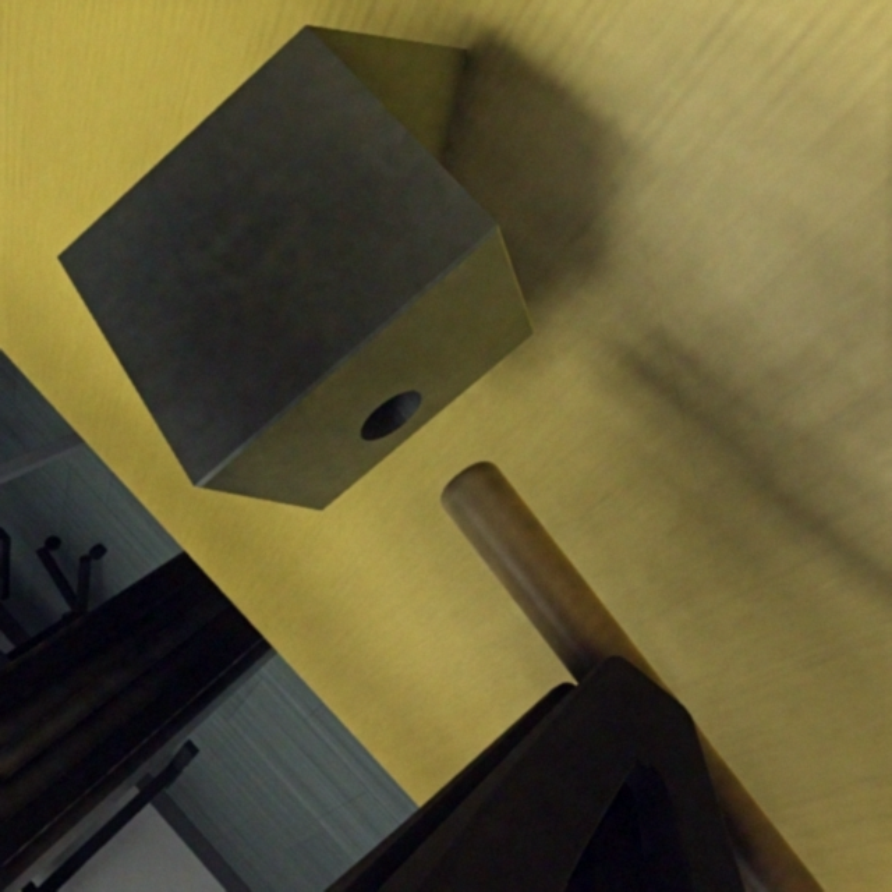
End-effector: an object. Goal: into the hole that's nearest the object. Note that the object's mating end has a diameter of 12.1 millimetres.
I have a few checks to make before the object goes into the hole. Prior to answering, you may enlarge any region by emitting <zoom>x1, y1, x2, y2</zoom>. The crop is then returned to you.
<zoom>250, 350, 630, 730</zoom>
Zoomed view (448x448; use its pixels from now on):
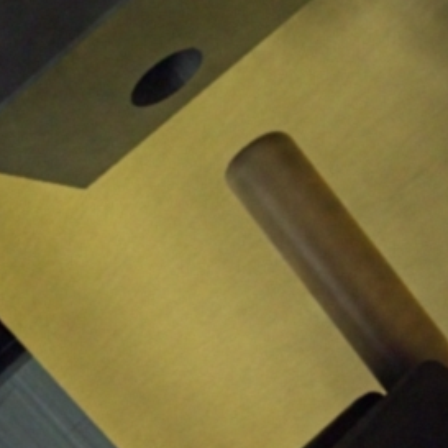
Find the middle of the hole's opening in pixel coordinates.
(167, 78)
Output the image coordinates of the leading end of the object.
(251, 150)
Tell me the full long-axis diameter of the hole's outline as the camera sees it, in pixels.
87 px
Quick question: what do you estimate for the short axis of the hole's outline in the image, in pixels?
35 px
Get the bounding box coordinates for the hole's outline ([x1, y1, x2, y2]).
[130, 47, 202, 107]
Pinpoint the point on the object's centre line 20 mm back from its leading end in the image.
(335, 258)
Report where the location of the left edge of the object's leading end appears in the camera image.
(219, 174)
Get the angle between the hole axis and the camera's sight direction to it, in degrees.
67°
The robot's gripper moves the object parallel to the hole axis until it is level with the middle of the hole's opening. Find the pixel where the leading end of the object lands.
(194, 77)
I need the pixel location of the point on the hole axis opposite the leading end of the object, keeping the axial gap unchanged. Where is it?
(226, 155)
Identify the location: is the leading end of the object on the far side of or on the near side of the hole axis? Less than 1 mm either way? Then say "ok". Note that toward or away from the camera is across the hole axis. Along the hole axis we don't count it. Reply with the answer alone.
far side
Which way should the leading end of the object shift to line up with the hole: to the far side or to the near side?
near side
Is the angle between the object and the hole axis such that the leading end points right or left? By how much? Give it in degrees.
0°
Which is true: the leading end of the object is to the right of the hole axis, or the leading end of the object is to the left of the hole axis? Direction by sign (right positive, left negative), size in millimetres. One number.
3.3
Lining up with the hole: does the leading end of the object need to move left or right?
left
